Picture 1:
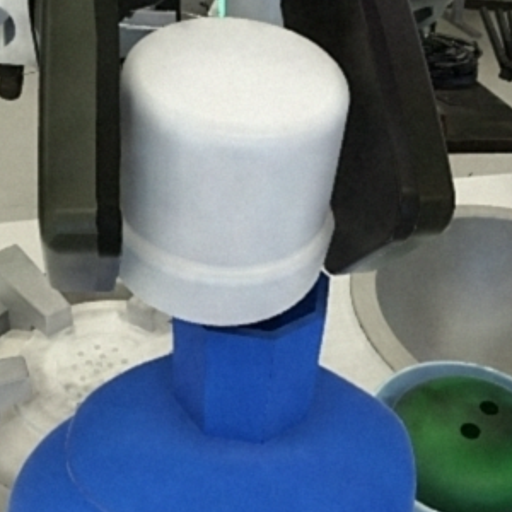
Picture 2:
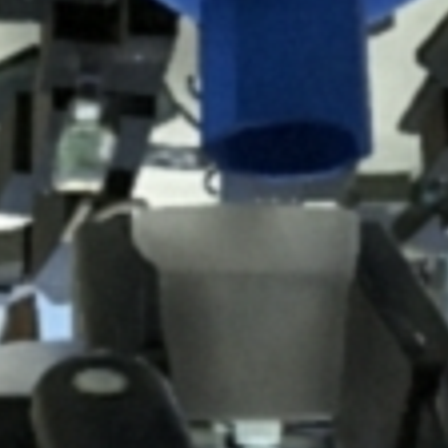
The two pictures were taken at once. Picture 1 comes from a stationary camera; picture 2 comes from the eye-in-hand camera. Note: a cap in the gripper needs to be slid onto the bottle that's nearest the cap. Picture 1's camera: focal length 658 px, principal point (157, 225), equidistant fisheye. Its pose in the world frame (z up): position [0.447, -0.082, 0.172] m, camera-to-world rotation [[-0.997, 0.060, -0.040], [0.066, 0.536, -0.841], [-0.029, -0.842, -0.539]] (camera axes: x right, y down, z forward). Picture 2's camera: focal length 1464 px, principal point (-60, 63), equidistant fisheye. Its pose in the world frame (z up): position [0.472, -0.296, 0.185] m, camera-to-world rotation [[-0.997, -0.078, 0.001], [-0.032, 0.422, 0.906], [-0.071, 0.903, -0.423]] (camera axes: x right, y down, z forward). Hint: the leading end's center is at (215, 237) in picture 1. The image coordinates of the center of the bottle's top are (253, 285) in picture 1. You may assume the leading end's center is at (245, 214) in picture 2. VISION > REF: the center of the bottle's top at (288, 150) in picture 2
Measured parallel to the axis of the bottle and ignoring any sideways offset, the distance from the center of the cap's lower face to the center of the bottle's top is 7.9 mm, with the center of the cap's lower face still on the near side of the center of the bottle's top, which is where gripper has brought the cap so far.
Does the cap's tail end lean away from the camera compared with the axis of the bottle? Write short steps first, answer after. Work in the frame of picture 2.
If it were straight, the cap would be seen about 71° from end-on
It's seen about 84° from end-on
Its tail end leans 84 - 71 = 13° away from the camera, so its leading end points towards the camera
=> yes

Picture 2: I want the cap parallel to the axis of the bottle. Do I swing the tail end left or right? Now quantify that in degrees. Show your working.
Leading end at (245, 214)
20 mm back along its center line: (242, 392)
If it were straight, that would be at (244, 387)
The difference has a component of 2.4 px left
At about 9.12 px/mm, that's 2.4 / 9.12 = 0.3 mm
Its tail end leans asin(0.3 / 20) = 1° that way, so its leading end points right
=> 1 degree right

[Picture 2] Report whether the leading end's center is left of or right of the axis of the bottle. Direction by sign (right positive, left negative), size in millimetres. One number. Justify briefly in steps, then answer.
Leading end at (245, 214), bottle at (288, 150)
Gap along the axis ≈ 7.9 mm
Pushed straight on, it lands at (244, 149)
Its miss has a component of 43.4 px left
Scale that way ≈ 8.72 px/mm
Offset = 43.4 / 8.72 = 5.0 mm
=> -5.0
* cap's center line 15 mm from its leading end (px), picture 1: (229, 134)
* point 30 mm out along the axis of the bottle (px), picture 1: (265, 49)
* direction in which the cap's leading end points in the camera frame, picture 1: [-0.03, 0.70, 0.72]
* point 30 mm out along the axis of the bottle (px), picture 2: (290, 407)
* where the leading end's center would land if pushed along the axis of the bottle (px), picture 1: (213, 291)

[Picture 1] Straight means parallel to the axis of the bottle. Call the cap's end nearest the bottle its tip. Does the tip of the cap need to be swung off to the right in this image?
Yes.

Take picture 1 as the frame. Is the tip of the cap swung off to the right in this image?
No.
